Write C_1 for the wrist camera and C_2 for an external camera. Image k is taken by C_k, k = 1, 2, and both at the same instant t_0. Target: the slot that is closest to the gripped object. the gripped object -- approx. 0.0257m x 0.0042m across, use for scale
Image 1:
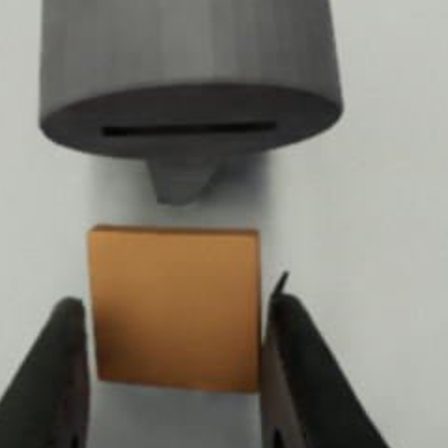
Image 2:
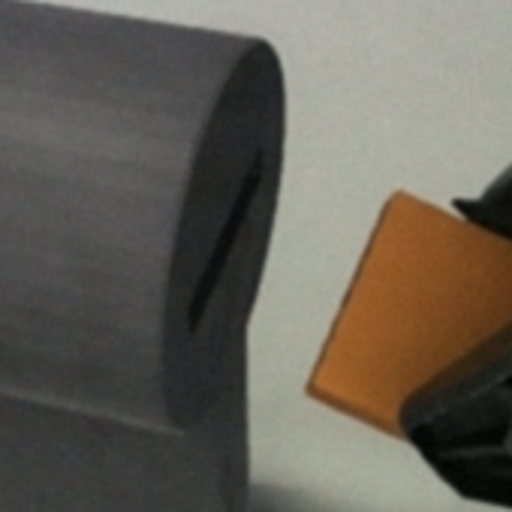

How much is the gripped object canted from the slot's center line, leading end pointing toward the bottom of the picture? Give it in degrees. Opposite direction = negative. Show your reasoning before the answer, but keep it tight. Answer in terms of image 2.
Leading end at (349, 290)
10 mm back along its center line: (431, 328)
If it were straight, that would be at (439, 308)
The difference has a component of 21.4 px toward the bottom of the picture
At about 9.09 px/mm, that's 21.4 / 9.09 = 2.4 mm
Its rear end leans asin(2.4 / 10) = 14° that way, so its leading end points toward the top of the picture
Answer: -14
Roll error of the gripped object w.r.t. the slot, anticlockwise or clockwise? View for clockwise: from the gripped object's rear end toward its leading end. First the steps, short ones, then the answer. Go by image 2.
Across its leading end, its midline runs from (306, 390) to (391, 193)
Matched to the slot, that would run from (317, 376) to (379, 209)
So it's rolled about 17° anticlockwise
Answer: Anticlockwise
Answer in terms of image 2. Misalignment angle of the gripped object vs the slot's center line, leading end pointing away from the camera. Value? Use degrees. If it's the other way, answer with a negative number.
-18
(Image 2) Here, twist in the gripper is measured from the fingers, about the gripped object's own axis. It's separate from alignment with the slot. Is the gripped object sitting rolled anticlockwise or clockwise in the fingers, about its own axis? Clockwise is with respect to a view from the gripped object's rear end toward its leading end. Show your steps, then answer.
Across its leading end, its midline runs from (306, 390) to (391, 193)
Square in the fingers, that would run from (315, 379) to (381, 206)
So it's rolled about 14° anticlockwise
Answer: Anticlockwise
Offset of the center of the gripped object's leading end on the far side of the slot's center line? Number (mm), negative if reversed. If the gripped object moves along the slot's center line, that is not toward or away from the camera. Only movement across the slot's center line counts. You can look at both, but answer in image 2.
-2.2
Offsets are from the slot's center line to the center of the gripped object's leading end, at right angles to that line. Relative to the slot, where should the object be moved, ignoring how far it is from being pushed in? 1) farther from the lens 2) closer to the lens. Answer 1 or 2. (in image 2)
1
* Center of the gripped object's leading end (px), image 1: (171, 230)
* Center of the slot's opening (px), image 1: (191, 129)
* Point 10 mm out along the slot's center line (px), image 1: (194, 194)
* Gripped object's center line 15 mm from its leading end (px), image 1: (175, 323)
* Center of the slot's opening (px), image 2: (226, 239)
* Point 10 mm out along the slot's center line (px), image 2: (312, 256)
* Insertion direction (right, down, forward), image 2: [-0.89, -0.22, 0.39]
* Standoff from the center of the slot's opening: 15.3 mm
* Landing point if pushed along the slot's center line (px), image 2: (216, 263)
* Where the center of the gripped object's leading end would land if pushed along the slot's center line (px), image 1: (167, 130)
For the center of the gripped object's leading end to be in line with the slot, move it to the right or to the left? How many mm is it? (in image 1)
Right, 3.7 mm
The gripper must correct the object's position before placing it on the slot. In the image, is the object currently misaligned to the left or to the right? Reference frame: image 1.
To the left
